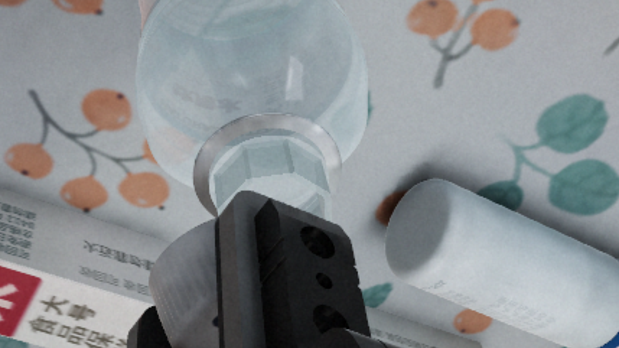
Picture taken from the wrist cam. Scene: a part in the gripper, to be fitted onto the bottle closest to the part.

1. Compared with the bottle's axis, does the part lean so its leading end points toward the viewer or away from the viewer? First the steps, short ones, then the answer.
If it were straight, the part would be seen about 45° from end-on
It's seen about 58° from end-on
Its back end leans 58 - 45 = 13° away from the viewer, so its leading end points toward the viewer
Answer: Toward

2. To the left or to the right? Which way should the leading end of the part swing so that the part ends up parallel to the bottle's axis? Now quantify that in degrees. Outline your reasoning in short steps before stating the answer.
Leading end at (220, 261)
10 mm back along its center line: (239, 303)
If it were straight, that would be at (224, 299)
The difference has a component of 14.7 px to the right
At about 5.38 px/mm, that's 14.7 / 5.38 = 2.7 mm
Its back end leans asin(2.7 / 10) = 16° that way, so its leading end points to the left
Answer: Right, 16°
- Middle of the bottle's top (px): (275, 219)
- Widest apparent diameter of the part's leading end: 152 px
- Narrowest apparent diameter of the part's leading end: 80 px
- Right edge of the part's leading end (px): (290, 234)
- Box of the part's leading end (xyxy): [148, 210, 289, 308]
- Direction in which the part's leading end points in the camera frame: [-0.34, -0.68, 0.65]
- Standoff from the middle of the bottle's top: 9.5 mm
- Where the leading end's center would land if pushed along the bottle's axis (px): (217, 228)
